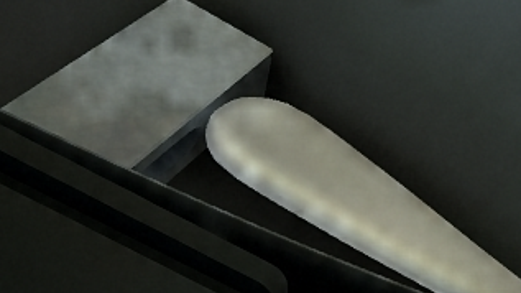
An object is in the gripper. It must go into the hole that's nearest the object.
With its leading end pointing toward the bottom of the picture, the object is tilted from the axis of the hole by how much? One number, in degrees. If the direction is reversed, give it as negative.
-4.0
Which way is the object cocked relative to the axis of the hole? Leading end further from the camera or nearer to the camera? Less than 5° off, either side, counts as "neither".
neither
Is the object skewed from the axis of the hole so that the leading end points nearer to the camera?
no
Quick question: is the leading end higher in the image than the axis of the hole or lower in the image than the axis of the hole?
higher
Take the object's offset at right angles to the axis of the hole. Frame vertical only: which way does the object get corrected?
Toward the bottom
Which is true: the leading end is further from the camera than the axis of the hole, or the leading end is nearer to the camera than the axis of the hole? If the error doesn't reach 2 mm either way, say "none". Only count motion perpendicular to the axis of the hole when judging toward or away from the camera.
further
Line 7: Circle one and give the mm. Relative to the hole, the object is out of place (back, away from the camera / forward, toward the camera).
Back, away from the camera, 6 mm
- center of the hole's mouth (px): [164, 163]
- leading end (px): [220, 109]
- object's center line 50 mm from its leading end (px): [442, 257]
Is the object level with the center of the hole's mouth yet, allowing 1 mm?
yes
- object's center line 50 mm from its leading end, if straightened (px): [453, 242]
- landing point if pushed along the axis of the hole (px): [216, 107]
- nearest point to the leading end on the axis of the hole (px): [167, 165]
